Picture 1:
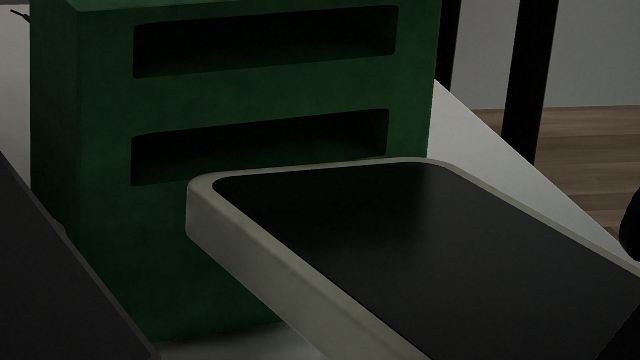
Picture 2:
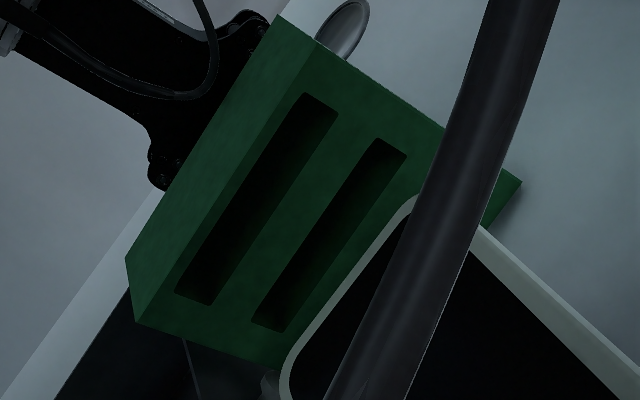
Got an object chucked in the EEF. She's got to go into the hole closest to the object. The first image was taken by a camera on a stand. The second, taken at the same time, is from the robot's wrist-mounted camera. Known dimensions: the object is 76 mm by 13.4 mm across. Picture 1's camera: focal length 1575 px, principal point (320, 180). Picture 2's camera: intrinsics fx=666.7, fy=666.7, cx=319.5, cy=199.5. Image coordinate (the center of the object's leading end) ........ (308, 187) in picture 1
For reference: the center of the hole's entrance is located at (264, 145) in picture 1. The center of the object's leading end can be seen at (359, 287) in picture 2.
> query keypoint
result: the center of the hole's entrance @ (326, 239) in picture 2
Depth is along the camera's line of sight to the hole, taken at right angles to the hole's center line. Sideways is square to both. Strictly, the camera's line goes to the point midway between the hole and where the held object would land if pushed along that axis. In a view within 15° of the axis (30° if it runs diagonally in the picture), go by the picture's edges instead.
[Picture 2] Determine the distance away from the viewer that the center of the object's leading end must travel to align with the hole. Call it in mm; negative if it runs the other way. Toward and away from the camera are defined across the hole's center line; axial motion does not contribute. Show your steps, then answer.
Picture 2: leading end at (359, 287), hole at (326, 239)
Picture 1: leading end at (308, 187), hole at (264, 145)
Let g be the gap along the axis, d the offset away from picture 2's camera, and s the offset to the right in picture 2
s ≈ -0.3 mm
In picture 2 it looks 17.6 mm out along the axis: 0.59 g + 0.81 d = 17.6
In picture 1 it looks 0.5 mm across the axis (down is positive): 0.95 d - 0.32 s = 0.5
Solving: g = 29.2 mm, d = 0.4 mm
=> -0.4

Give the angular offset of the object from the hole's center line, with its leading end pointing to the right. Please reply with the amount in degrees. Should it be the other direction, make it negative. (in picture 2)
+2

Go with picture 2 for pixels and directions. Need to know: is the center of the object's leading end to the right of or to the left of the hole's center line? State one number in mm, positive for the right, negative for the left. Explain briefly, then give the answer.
Leading end at (359, 287), hole at (326, 239)
Gap along the axis ≈ 29.3 mm
Pushed straight in, it lands at (326, 241)
Its miss has a component of 0.9 px to the left
Scale that way ≈ 2.94 px/mm
Offset = 0.9 / 2.94 = 0.3 mm
=> -0.3

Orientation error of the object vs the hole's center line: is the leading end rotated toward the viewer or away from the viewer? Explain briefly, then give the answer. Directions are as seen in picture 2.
If it were straight, the object would be seen about 41° from end-on
It's seen about 36° from end-on
Its back end leans 41 - 36 = 5° toward the viewer, so its leading end points away from the viewer
=> away

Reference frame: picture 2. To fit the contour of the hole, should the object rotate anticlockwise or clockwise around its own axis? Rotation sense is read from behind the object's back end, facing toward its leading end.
anticlockwise

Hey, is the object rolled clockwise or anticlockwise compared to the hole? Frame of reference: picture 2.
clockwise
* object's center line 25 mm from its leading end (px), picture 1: (352, 217)
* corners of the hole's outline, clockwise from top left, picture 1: (131, 135), (389, 107), (385, 155), (130, 186)
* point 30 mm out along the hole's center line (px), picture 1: (311, 187)
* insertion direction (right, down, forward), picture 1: [-0.44, -0.38, 0.82]
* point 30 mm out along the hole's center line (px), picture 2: (360, 287)
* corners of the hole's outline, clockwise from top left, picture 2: (376, 135), (408, 155), (282, 333), (248, 321)
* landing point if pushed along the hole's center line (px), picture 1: (262, 146)
